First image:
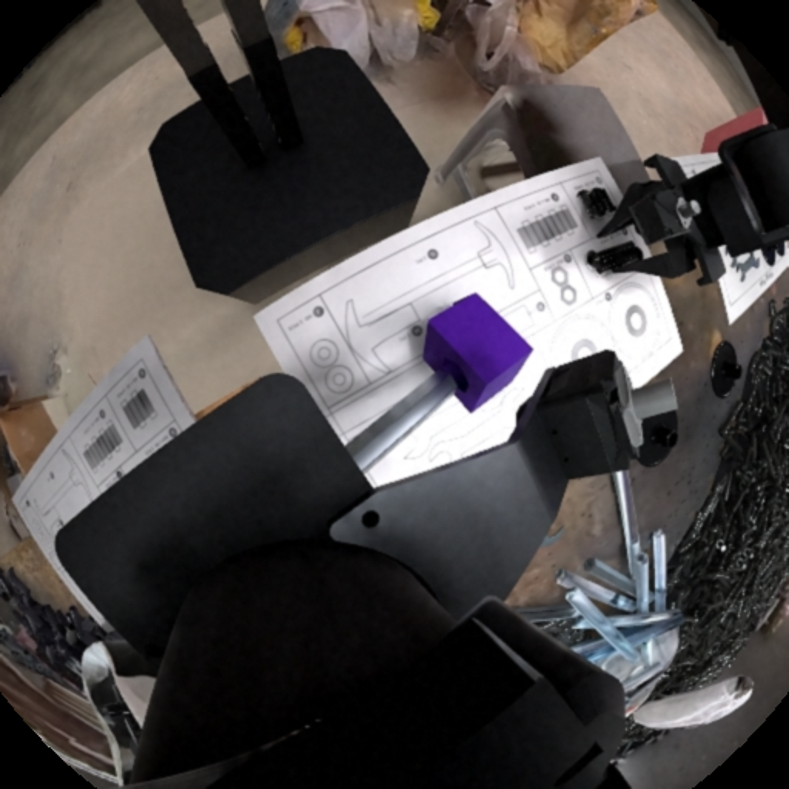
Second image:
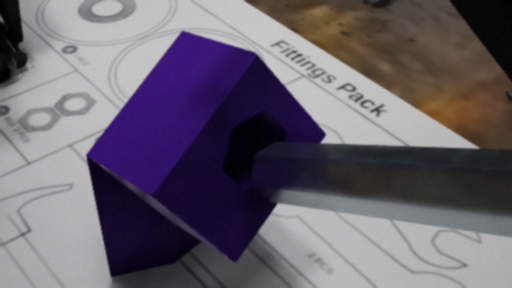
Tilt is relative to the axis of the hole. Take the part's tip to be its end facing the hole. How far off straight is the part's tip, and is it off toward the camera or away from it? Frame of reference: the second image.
10°, away from the camera
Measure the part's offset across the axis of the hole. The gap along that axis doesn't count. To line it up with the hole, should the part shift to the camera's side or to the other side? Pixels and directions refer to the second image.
the camera's side
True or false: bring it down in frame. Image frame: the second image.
False
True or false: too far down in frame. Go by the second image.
True
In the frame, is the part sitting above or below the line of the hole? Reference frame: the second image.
Below
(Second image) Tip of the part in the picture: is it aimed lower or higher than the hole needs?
lower
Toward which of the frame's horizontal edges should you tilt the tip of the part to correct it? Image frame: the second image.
Toward the top edge
